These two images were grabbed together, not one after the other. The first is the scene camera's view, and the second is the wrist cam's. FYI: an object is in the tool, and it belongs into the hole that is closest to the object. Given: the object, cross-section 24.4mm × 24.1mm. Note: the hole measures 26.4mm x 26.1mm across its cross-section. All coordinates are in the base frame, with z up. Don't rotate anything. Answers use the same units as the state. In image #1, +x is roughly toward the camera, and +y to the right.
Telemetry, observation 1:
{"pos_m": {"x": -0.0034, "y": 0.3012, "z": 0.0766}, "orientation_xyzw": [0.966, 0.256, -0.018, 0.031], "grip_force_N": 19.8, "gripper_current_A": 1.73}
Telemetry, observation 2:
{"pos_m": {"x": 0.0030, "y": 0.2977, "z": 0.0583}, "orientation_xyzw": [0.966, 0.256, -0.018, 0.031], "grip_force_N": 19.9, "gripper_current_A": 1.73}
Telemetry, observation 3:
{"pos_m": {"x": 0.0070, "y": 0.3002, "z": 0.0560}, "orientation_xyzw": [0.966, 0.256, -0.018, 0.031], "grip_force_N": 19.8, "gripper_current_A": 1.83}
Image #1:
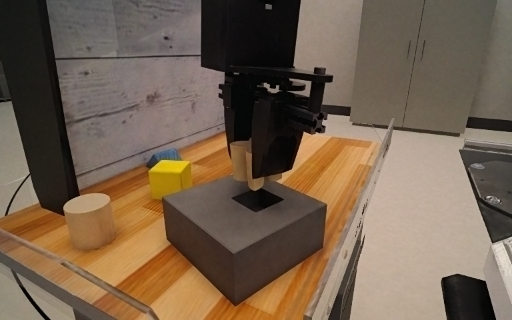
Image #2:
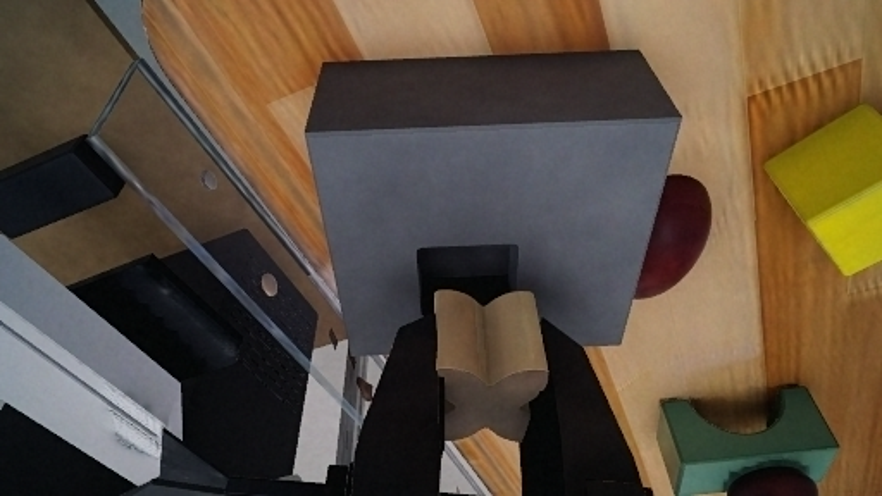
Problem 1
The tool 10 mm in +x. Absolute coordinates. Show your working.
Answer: Now at {"x": 0.0070, "y": 0.3002, "z": 0.0560}
Move by {"x": 0.0100, "y": 0.0000, "z": 0.0000}
x: 0.0070 + 0.0100 = 0.0170
y: 0.3002 + 0.0000 = 0.3002
z: 0.0560 + 0.0000 = 0.0560
Final answer: {"x": 0.0170, "y": 0.3002, "z": 0.0560}

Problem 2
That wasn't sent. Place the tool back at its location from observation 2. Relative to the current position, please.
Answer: {"x": -0.0040, "y": -0.0025, "z": 0.0023}
